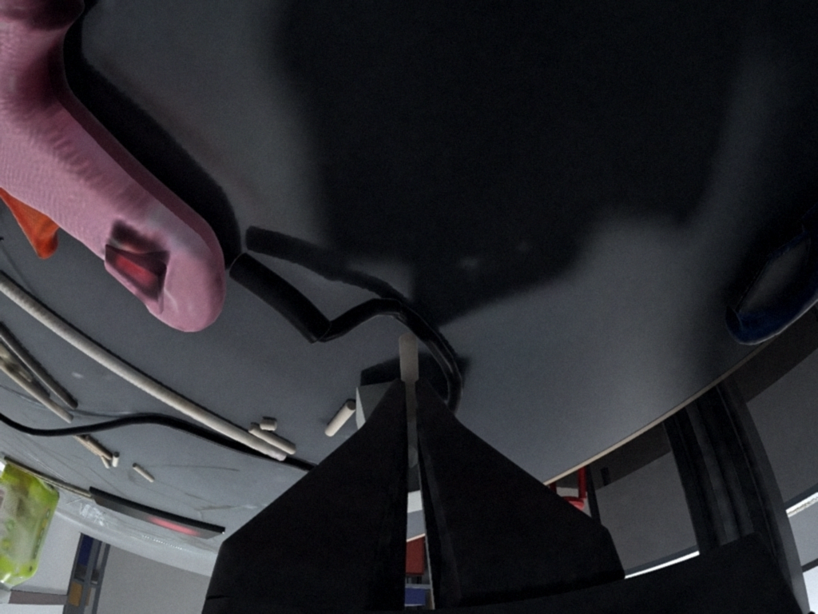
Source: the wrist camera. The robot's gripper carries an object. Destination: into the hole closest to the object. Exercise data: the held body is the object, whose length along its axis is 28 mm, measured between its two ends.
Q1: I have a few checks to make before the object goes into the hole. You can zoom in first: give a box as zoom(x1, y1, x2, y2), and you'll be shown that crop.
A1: zoom(310, 320, 480, 490)
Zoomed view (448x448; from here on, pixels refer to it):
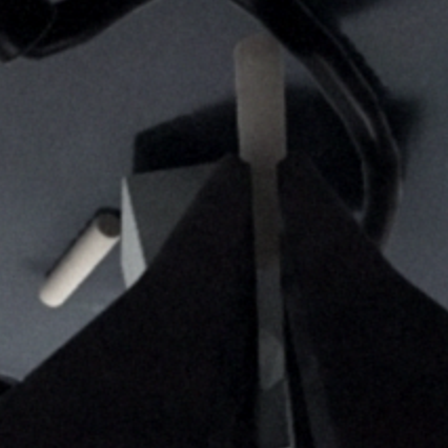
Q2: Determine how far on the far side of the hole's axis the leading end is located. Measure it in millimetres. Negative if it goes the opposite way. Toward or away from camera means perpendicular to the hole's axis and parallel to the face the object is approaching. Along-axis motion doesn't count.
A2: 3.5
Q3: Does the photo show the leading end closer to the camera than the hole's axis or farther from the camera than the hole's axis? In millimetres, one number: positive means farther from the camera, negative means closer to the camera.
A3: 3.5
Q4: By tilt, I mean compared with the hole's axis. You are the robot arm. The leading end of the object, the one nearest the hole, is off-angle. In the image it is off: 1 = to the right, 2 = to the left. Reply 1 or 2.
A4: 1
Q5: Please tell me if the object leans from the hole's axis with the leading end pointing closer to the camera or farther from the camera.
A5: closer
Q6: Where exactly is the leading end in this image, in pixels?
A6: (267, 259)
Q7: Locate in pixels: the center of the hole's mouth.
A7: (248, 359)
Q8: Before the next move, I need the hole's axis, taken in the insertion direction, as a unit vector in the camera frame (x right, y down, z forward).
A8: [-0.11, 0.70, 0.71]
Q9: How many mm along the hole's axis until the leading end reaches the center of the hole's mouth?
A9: 19.5 mm
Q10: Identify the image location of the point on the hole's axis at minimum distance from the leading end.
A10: (267, 288)
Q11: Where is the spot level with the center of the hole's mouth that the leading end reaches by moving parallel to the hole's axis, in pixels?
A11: (248, 332)
